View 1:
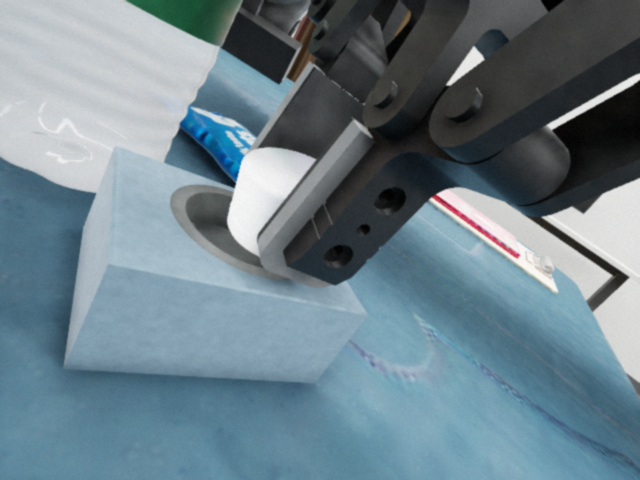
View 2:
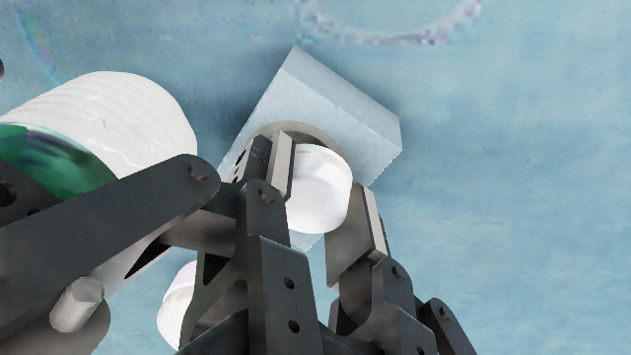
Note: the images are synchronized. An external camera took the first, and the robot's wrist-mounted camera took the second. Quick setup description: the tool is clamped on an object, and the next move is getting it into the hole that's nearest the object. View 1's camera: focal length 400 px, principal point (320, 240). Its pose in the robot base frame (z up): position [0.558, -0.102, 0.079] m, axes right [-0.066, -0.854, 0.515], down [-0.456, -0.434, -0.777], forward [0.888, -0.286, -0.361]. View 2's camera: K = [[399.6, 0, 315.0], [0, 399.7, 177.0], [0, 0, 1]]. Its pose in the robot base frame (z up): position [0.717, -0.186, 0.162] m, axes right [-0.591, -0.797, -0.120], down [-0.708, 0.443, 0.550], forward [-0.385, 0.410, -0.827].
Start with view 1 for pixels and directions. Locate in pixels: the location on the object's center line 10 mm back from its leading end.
(290, 202)
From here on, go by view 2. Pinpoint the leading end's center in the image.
(313, 171)
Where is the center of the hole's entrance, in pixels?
(294, 170)
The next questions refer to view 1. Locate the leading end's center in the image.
(278, 232)
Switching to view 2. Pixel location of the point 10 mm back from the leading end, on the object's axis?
(308, 190)
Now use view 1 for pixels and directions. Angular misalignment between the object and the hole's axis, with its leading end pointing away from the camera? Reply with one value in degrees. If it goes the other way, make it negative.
9
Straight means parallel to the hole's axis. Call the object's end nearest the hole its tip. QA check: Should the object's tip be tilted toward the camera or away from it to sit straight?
The tip should be tilted 9° toward the camera.
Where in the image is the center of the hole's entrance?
(245, 228)
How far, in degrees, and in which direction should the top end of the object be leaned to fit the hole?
8° to the right
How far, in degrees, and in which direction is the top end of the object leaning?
8° to the left
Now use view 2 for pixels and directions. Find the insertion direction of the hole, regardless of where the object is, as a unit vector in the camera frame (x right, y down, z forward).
[0.12, -0.55, 0.83]
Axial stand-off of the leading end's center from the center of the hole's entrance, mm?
4.7 mm
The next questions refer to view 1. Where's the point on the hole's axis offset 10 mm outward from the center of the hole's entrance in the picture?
(261, 199)
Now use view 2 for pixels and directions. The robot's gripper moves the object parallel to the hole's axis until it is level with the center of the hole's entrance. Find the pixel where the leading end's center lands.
(315, 165)
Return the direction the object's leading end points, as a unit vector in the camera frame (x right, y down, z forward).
[0.18, -0.71, 0.69]
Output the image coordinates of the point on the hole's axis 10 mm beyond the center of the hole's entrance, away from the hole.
(290, 184)
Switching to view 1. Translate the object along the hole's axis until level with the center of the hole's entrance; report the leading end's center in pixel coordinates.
(270, 244)
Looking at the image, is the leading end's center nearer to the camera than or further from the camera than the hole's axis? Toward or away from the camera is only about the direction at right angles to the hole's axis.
nearer
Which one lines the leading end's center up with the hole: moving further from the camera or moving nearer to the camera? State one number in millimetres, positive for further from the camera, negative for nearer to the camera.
1.1
